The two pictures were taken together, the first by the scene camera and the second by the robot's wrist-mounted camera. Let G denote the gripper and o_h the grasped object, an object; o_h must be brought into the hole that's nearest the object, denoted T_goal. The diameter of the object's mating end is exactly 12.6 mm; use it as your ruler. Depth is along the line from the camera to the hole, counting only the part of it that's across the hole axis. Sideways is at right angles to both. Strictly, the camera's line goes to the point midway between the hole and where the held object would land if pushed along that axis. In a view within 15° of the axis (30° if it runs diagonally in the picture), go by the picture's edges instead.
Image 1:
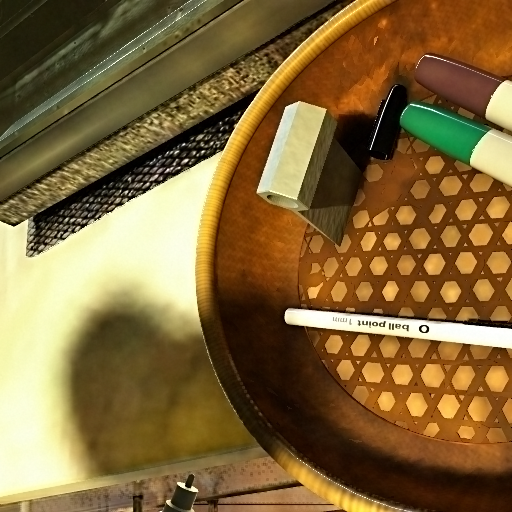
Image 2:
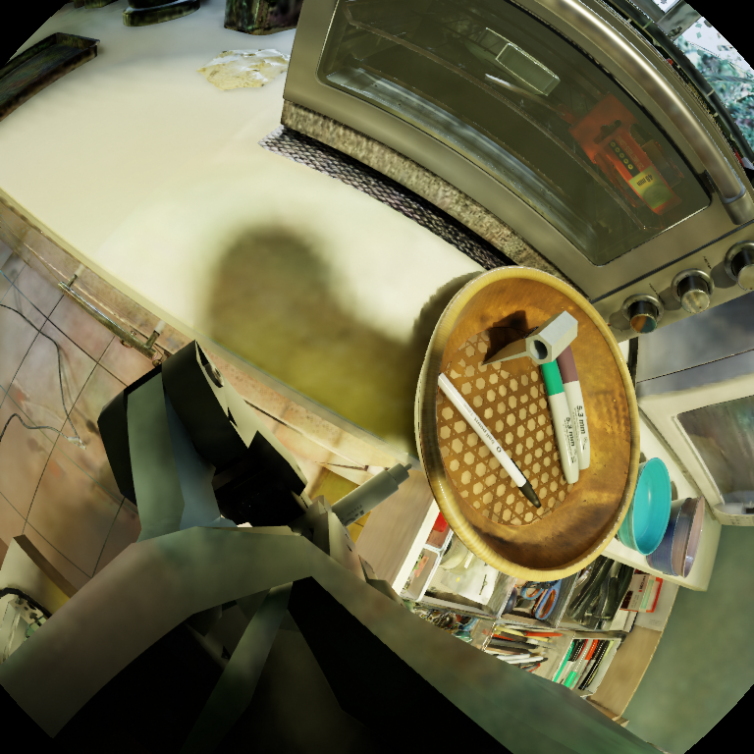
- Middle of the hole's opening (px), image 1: (282, 201)
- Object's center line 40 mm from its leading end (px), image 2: (343, 511)
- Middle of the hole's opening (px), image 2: (538, 349)
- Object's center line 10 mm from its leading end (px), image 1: (183, 498)
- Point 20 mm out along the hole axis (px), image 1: (268, 244)
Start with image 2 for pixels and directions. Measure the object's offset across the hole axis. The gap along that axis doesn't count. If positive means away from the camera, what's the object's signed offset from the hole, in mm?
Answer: -1.9 mm
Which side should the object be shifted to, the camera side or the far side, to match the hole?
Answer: The far side, 1.9 mm.
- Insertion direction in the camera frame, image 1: [0.32, -0.94, 0.14]
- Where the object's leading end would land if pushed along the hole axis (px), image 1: (284, 199)
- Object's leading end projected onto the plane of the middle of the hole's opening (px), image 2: (543, 352)
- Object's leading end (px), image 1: (192, 474)
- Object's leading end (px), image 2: (411, 464)
